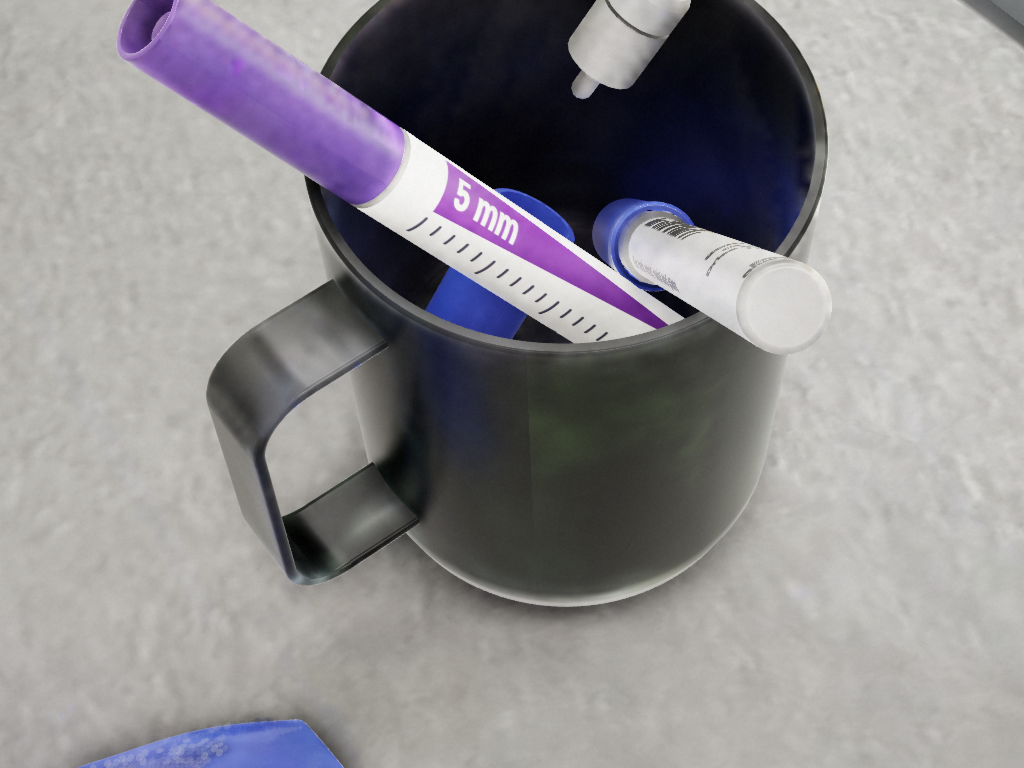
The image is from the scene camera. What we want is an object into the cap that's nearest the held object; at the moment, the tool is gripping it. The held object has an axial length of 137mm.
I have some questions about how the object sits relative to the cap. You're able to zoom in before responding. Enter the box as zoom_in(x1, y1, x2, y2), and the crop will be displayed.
zoom_in(330, 0, 690, 360)
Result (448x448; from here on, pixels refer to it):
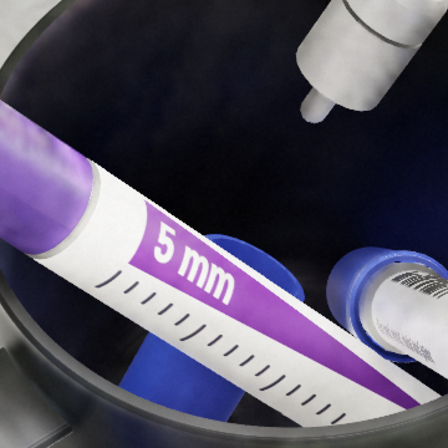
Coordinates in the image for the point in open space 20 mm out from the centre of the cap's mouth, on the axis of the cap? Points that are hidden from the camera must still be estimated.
(322, 150)
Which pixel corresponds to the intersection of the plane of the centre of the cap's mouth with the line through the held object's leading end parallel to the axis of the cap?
(225, 258)
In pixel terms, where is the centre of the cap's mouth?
(252, 268)
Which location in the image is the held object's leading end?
(307, 118)
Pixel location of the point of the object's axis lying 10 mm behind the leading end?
(346, 64)
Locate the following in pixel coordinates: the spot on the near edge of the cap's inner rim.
(243, 285)
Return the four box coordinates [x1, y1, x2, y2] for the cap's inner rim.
[207, 238, 297, 299]
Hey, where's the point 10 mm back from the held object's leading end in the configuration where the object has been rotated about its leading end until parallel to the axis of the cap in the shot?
(343, 56)
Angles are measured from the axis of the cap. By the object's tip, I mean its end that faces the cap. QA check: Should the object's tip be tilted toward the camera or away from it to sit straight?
The tip should be tilted 12° toward the camera.
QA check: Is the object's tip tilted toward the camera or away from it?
The tip is tilted 12° away from the camera.
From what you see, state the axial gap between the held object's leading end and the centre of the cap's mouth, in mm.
23.4
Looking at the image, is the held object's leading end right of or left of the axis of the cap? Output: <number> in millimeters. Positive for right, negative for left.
-4.0
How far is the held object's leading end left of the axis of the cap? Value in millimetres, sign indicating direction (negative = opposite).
4.0
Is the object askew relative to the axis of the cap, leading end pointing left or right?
Left
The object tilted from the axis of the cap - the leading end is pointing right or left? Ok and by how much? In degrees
5° left
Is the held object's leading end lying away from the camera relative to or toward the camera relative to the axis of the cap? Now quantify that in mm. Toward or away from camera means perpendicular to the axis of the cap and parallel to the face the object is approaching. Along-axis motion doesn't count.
2.1 mm toward
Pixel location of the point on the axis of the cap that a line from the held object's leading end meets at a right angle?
(334, 129)
